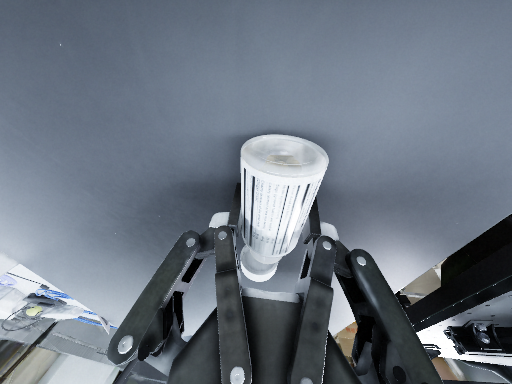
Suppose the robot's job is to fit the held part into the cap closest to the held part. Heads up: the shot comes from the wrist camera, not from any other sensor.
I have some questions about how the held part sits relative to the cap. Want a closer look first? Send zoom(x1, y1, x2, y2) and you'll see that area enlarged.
zoom(210, 80, 450, 320)
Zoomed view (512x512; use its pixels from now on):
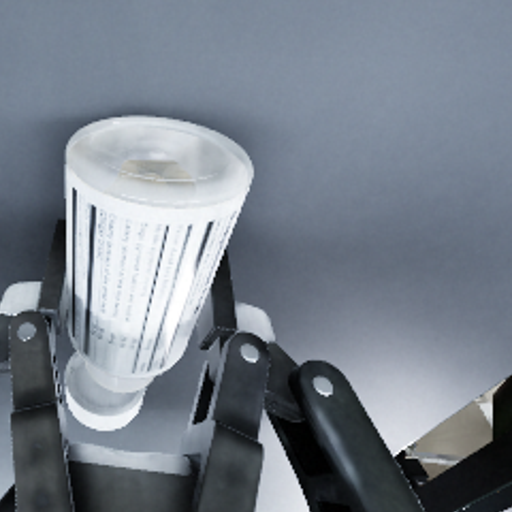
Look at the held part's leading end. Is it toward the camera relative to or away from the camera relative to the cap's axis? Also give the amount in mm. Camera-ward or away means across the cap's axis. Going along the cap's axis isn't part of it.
Away, 2.3 mm
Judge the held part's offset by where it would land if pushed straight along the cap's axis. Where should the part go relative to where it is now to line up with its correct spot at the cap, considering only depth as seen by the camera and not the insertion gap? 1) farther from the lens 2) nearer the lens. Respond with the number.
2
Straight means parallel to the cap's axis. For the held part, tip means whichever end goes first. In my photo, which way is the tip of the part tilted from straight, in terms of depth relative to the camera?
Away from the camera
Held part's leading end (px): (121, 356)
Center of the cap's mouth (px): (105, 374)
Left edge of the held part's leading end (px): (85, 349)
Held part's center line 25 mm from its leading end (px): (126, 324)
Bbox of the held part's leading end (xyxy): [84, 325, 158, 392]
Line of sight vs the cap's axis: 32.0°
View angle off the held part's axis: 31.5°
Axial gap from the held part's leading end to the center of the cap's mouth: 14.0 mm
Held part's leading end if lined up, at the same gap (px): (107, 357)
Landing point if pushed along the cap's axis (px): (118, 373)
